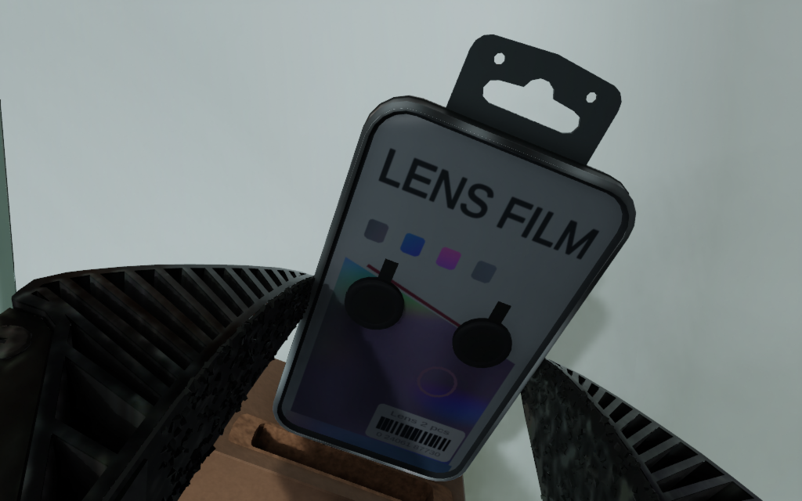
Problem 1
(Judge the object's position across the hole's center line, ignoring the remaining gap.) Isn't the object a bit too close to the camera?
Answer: Yes

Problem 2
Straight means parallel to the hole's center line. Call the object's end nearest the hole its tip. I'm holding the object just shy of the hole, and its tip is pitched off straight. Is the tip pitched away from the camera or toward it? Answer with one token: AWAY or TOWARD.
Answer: AWAY

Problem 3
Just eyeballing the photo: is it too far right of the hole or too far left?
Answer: It's too far right.

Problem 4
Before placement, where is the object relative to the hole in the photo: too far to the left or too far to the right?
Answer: It's too far to the right.

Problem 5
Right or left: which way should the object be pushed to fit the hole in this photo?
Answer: It should be pushed to the left.
